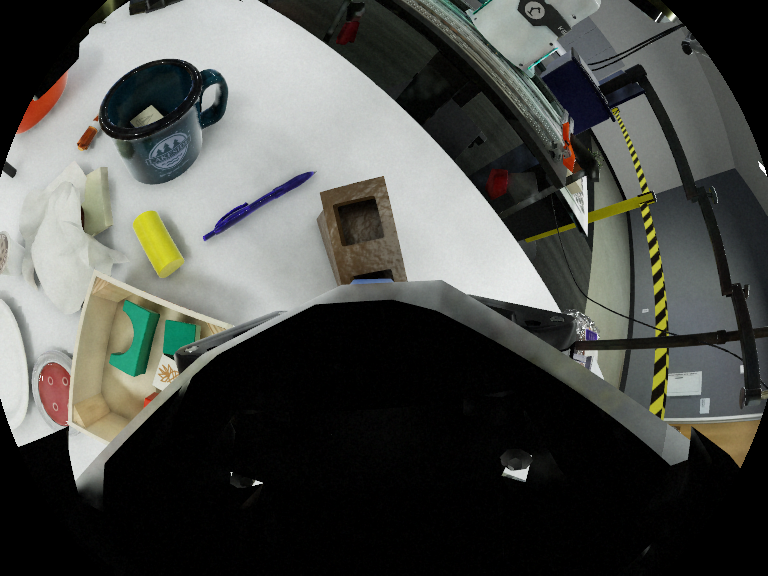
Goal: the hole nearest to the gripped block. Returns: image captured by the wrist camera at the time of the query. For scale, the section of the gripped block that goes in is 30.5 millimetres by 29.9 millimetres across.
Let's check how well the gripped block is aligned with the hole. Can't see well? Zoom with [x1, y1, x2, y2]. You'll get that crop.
[320, 240, 430, 350]
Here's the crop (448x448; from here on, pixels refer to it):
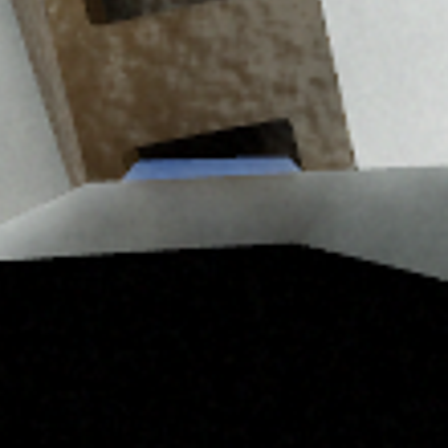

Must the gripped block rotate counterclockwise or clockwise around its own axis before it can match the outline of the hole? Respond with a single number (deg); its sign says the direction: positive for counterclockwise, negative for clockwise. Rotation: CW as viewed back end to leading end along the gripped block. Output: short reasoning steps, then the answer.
Across its leading end, its midline runs from x=136, y=243 to x=297, y=235
Matched to the hole, that would run from x=139, y=257 to x=295, y=221
So it's rolled about 10° clockwise
So: 10

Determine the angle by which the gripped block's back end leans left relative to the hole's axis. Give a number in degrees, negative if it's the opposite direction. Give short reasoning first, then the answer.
Leading end at x=217, y=239
10 mm back along its center line: x=216, y=247
If it were straight, that would be at x=212, y=252
The difference has a component of 4.5 px right
At about 5.64 px/mm, that's 4.5 / 5.64 = 0.8 mm
Its back end leans asin(0.8 / 10) = 5° that way, so its leading end points left
So: -5

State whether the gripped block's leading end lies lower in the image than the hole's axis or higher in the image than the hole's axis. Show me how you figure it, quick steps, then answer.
Leading end at x=217, y=239, hole at x=225, y=217
Gap along the axis ≈ 11.7 mm
Pushed straight in, it lands at x=222, y=225
Its miss has a component of 7.8 px down in the image
Scale that way ≈ 5.0 px/mm
Offset = 7.8 / 5.0 = 1.6 mm
So: Lower

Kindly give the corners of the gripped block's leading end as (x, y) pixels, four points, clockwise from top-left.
x=132, y=161, x=294, y=154, x=300, y=315, x=141, y=323

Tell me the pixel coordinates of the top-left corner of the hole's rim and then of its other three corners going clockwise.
x=120, y=150, x=291, y=113, x=329, y=283, x=162, y=317

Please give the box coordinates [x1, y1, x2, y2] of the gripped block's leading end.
[132, 154, 300, 323]

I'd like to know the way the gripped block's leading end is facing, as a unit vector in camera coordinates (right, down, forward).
[-0.03, -0.10, 0.99]
